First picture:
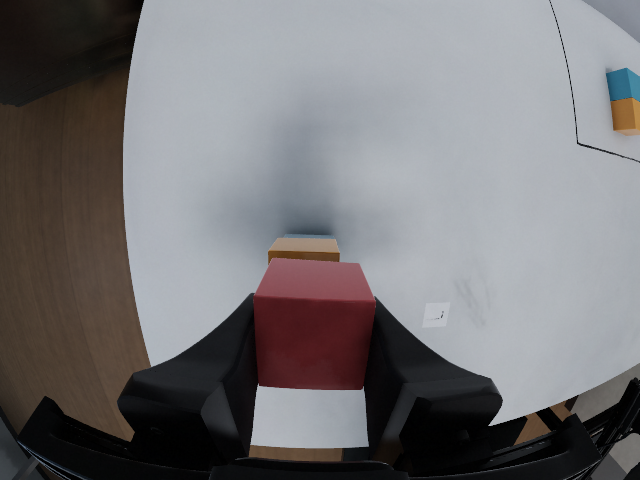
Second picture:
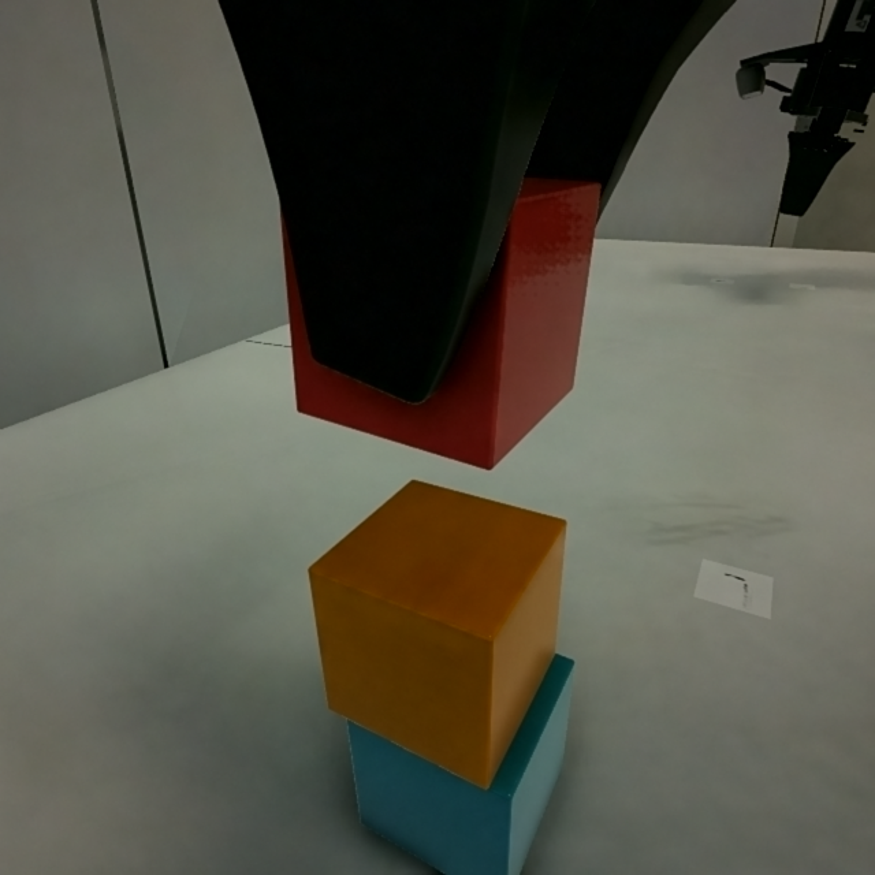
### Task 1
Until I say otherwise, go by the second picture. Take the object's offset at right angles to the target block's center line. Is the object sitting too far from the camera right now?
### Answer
Yes
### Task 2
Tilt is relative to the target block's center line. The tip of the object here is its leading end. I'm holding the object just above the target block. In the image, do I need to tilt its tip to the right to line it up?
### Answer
Yes
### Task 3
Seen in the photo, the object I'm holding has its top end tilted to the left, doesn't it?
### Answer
No
